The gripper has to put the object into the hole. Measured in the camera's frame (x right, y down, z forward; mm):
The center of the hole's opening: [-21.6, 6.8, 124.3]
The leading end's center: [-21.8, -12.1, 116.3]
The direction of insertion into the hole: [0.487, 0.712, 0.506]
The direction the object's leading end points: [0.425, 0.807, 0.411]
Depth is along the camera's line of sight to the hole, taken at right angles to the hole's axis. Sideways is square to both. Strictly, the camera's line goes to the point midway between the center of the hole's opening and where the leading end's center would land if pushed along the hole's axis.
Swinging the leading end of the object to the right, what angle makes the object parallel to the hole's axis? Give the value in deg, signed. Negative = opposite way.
6.8
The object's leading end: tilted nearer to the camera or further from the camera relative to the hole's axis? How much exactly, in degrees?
Nearer, 5.1 degrees
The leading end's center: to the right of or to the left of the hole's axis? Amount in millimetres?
Right, 11 mm
